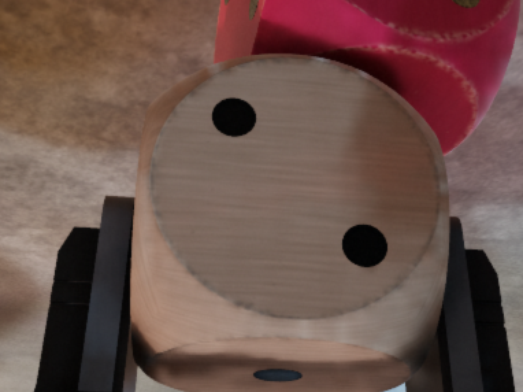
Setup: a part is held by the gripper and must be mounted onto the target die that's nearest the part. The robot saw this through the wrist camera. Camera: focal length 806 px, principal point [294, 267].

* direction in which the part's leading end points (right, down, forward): [0.01, -0.93, 0.37]
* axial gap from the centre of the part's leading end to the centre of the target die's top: 1.2 mm
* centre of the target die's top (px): [357, 122]
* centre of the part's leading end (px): [283, 125]
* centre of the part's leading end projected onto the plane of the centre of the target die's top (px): [283, 119]
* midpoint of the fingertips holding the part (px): [280, 249]
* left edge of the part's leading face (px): [159, 125]
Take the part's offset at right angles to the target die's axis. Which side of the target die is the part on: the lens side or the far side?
the lens side
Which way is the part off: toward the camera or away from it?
Toward the camera, 1.4 mm.
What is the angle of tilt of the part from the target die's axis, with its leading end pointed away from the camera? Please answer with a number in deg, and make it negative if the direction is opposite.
-1.6
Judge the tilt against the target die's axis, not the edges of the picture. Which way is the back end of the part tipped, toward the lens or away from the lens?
Away from the lens
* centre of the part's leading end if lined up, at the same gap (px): [357, 128]
